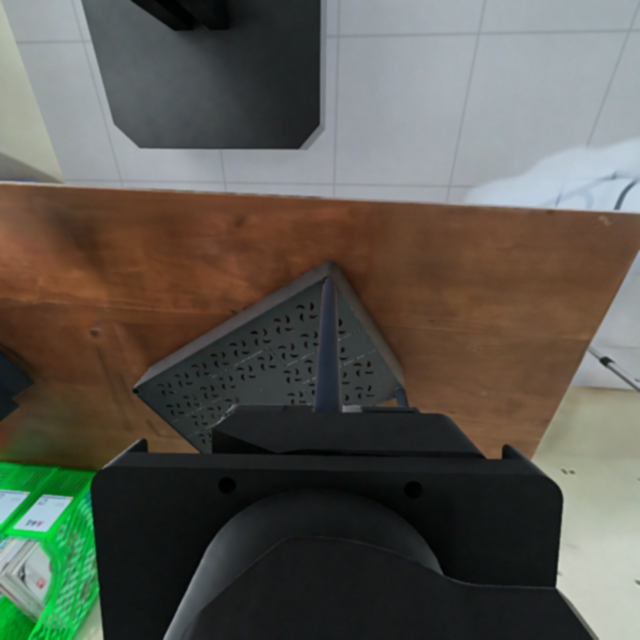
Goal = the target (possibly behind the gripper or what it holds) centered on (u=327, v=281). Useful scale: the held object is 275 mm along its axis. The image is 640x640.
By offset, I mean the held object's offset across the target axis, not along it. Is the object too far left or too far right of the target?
right

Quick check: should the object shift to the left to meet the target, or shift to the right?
It should shift to the left.

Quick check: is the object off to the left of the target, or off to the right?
It's off to the right.

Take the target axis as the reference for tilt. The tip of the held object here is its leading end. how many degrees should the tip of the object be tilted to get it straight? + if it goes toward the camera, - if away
+3°

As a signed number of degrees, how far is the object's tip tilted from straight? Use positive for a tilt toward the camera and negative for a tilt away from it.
-3°

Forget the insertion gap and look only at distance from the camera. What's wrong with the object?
Too close to the camera.

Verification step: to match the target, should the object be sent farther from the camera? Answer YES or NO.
YES

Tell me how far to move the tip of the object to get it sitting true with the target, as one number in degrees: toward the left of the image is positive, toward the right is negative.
-3°

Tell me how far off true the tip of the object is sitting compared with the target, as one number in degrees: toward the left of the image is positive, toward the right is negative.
3°

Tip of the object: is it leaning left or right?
Left.
